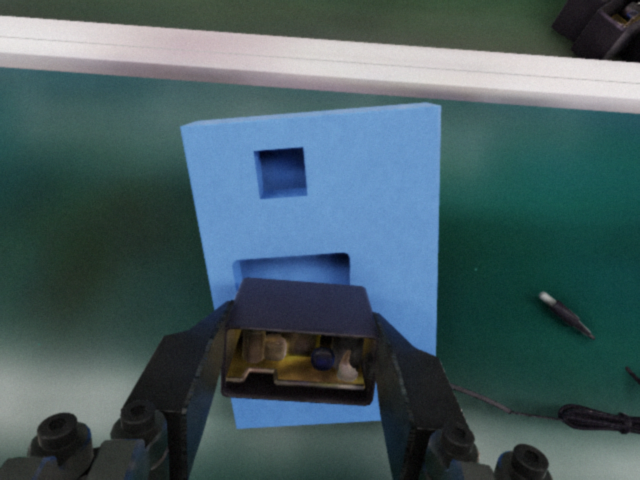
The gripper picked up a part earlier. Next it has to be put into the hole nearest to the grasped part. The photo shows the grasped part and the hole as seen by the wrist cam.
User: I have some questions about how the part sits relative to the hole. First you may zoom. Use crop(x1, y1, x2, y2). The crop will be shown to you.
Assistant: crop(170, 170, 450, 450)
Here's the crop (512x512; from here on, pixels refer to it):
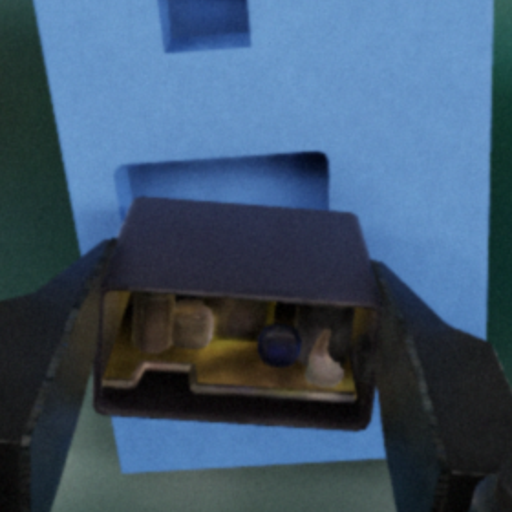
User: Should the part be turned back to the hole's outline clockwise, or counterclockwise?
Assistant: counterclockwise
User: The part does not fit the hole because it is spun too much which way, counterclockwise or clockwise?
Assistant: clockwise
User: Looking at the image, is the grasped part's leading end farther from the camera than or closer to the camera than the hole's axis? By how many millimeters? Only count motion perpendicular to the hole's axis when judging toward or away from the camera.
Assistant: Farther, 1.4 mm
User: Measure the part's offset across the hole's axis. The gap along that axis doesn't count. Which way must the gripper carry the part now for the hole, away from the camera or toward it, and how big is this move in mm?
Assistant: Toward the camera, 1.4 mm.
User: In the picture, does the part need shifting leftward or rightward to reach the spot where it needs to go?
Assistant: It needs shifting leftward.
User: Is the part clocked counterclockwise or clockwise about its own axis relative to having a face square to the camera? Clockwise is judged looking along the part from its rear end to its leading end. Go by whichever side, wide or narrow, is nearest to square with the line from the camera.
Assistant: Clockwise
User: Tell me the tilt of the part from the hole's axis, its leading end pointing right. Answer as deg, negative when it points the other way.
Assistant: -1
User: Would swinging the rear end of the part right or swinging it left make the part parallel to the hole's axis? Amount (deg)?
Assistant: Left, 1°
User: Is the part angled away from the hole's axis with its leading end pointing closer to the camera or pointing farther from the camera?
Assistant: Farther
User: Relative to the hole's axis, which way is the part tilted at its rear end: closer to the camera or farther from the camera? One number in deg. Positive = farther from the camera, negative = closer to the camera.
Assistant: -4
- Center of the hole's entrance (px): (225, 210)
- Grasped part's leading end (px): (241, 256)
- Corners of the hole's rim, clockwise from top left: (112, 165), (328, 150), (334, 254), (128, 267)
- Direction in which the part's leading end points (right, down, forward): [-0.02, -0.29, 0.96]
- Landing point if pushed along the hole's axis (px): (245, 218)
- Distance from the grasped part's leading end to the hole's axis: 5.1 mm
